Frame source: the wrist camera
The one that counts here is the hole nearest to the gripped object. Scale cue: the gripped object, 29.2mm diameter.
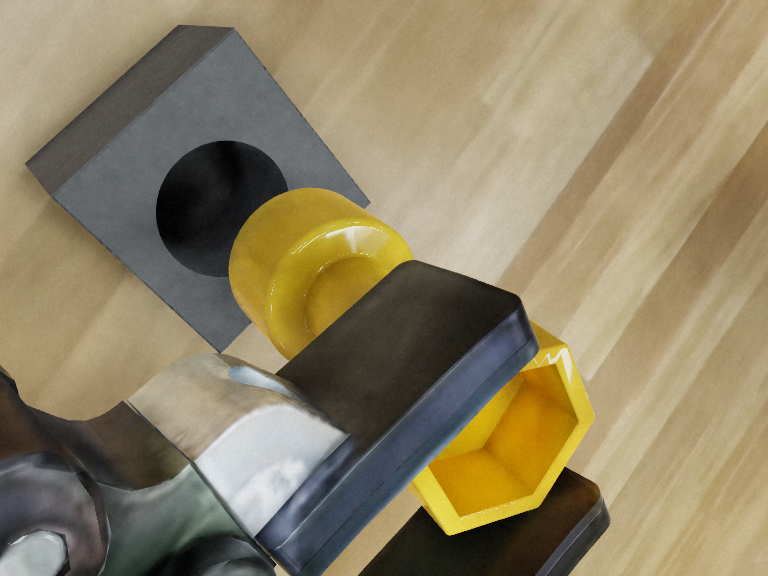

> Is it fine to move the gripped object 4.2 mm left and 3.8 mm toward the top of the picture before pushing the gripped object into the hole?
No. Tilt the gripped object's back end 5 deg toward the top of the picture, pivoting on its leading end. Then make that move, and push it straight in.
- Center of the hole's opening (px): (225, 210)
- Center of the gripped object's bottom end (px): (300, 259)
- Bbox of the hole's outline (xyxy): [155, 140, 289, 276]
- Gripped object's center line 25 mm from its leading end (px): (358, 311)
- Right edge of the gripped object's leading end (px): (368, 249)
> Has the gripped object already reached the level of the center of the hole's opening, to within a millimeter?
No
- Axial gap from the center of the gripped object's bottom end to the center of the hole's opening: 30.8 mm
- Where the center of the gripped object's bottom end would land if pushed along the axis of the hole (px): (245, 224)
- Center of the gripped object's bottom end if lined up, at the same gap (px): (279, 243)
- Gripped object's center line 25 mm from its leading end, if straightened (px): (361, 297)
